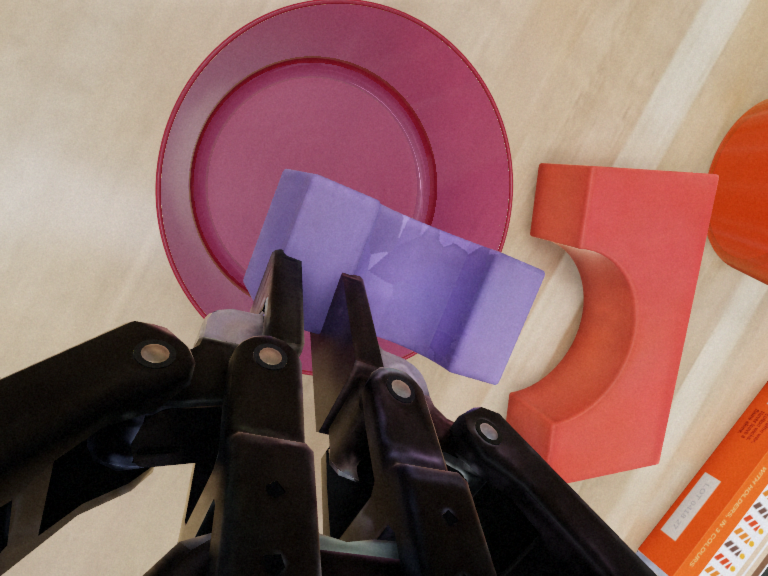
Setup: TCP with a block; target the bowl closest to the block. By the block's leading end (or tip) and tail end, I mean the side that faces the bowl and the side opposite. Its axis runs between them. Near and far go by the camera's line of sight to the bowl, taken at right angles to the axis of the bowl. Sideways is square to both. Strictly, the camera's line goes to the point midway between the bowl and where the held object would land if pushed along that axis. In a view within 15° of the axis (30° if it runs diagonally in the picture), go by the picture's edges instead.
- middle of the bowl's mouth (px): [356, 204]
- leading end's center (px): [369, 264]
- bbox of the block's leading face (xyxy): [240, 167, 480, 344]
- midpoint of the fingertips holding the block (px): [306, 290]
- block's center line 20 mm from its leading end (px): [391, 277]
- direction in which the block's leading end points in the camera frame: [-0.35, -0.24, 0.90]
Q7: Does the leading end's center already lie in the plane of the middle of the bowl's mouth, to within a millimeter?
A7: yes
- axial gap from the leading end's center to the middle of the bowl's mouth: 1 mm
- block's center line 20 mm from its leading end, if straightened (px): [392, 278]
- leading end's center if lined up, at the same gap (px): [357, 204]
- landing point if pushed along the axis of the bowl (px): [369, 264]
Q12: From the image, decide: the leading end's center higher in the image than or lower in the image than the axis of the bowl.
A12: lower
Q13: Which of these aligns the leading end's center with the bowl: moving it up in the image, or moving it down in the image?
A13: up
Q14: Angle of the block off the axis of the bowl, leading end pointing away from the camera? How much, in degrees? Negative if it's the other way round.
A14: 1
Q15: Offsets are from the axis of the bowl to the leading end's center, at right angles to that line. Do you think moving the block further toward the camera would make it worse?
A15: No
